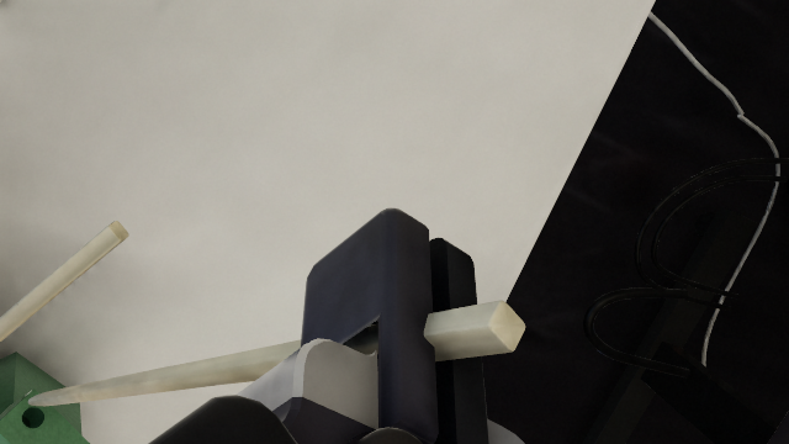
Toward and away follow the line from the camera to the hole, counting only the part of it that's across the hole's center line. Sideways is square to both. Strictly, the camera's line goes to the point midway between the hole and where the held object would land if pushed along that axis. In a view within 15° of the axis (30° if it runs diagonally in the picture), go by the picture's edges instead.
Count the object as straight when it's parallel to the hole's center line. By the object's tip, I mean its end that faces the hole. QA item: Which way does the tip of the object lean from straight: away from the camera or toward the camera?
The tip leans 3° away from the camera.
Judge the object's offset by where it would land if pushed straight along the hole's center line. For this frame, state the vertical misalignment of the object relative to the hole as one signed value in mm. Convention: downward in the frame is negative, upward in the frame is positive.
+4.9 mm
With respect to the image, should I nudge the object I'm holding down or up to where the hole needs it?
down
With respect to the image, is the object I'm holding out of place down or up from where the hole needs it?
up
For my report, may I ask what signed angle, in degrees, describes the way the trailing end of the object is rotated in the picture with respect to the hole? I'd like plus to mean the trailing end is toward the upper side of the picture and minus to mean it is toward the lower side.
-6°
